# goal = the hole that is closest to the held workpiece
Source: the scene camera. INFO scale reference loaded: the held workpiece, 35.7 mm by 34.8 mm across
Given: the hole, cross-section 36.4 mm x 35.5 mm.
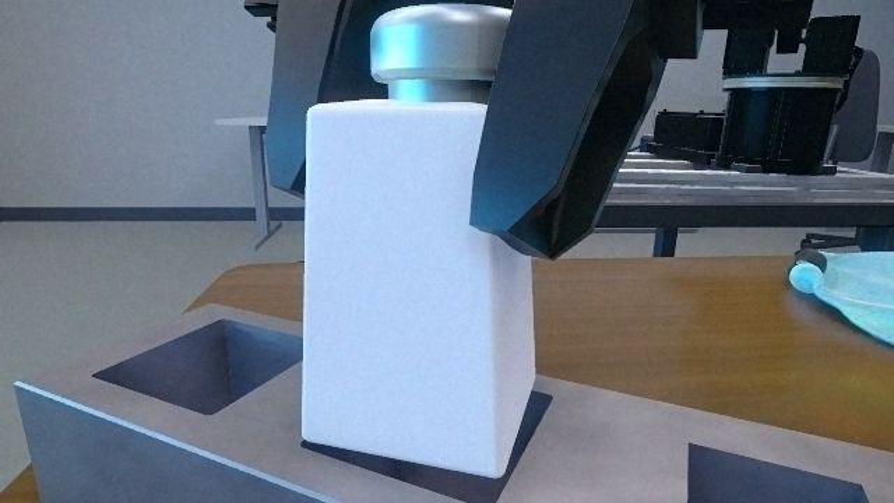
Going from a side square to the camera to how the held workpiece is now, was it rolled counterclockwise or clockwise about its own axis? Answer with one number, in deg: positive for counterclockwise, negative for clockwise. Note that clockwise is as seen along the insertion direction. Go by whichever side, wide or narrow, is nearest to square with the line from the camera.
-17

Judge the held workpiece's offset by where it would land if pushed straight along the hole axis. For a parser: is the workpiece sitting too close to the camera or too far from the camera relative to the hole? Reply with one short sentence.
It is too far from the camera.

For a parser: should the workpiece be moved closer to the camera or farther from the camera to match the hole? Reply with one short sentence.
It should be moved closer to the camera.

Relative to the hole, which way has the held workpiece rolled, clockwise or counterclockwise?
Counterclockwise

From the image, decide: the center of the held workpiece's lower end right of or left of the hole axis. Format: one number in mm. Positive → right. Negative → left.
-1.1

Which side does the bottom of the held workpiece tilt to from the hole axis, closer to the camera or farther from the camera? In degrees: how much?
Closer, 1°

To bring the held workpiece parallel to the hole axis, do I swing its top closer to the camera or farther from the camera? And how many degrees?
Closer, 1°

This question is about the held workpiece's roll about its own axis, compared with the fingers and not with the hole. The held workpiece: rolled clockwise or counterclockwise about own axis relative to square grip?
Counterclockwise
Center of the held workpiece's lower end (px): (431, 407)
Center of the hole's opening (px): (436, 418)
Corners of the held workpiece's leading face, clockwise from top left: (380, 356), (535, 378), (508, 484), (299, 442)
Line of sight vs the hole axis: 57°
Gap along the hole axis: 1.2 mm
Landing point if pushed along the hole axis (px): (431, 412)
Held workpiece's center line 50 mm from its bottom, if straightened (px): (432, 139)
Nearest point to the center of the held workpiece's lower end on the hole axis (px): (436, 412)
